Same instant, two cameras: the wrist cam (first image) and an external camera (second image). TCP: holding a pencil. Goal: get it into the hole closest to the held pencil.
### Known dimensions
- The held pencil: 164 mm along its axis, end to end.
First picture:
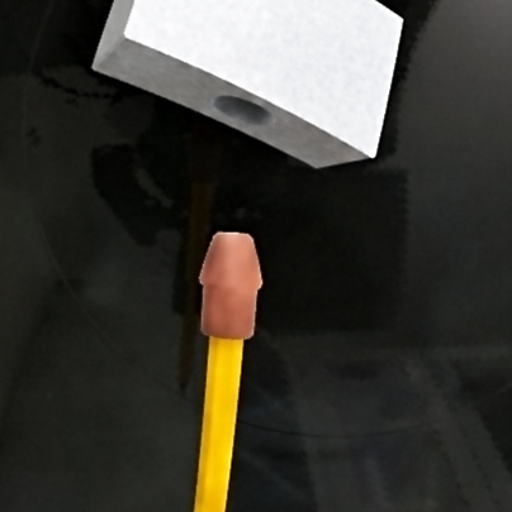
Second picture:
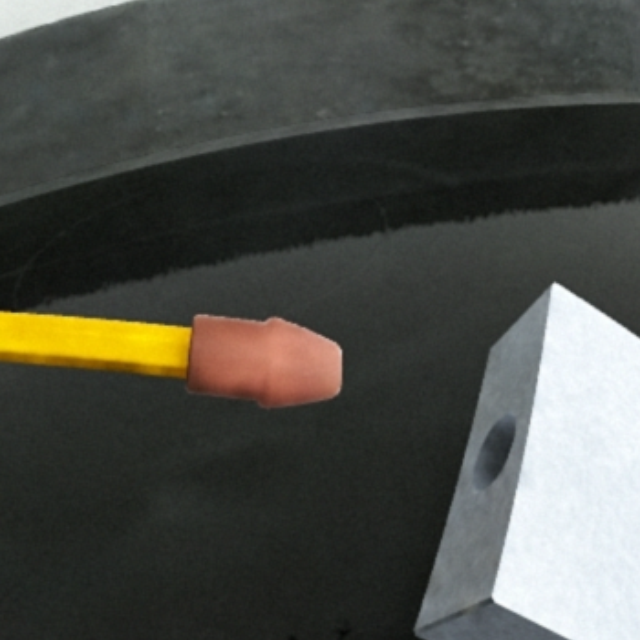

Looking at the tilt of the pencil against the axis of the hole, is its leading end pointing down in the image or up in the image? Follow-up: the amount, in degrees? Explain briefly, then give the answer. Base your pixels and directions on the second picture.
Leading end at (339, 371)
30 mm back along its center line: (138, 348)
If it were straight, that would be at (158, 283)
The difference has a component of 66.2 px down in the image
At about 6.69 px/mm, that's 66.2 / 6.69 = 9.9 mm
Its tail end leans asin(9.9 / 30) = 19° that way, so its leading end points up in the image
=> up, 19 deg

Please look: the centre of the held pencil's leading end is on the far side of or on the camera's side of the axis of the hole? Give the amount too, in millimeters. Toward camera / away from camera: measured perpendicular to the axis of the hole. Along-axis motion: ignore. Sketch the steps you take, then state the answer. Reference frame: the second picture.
The second picture: leading end at (339, 371), hole at (493, 452)
The first picture: leading end at (233, 233), hole at (243, 110)
Let g be the gap along the axis, d the offset away from the second picture's camera, and s the offset downward in the second picture
s ≈ 0.2 mm
In the second picture it looks 25.7 mm out along the axis: 0.94 g + 0.35 d = 25.7
In the first picture it looks 5.0 mm across the axis (right is positive): -0.88 d + 0.47 s = 5.0
Solving: g = 29.4 mm, d = -5.6 mm
=> camera's side, 5.6 mm

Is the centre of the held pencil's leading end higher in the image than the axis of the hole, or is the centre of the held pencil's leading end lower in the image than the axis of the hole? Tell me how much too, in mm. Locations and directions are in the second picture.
lower, 0.2 mm
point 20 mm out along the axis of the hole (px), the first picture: (221, 189)
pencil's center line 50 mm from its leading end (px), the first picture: (216, 448)
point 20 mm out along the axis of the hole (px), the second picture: (389, 395)
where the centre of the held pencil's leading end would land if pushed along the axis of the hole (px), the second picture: (503, 459)
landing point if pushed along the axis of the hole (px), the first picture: (266, 113)
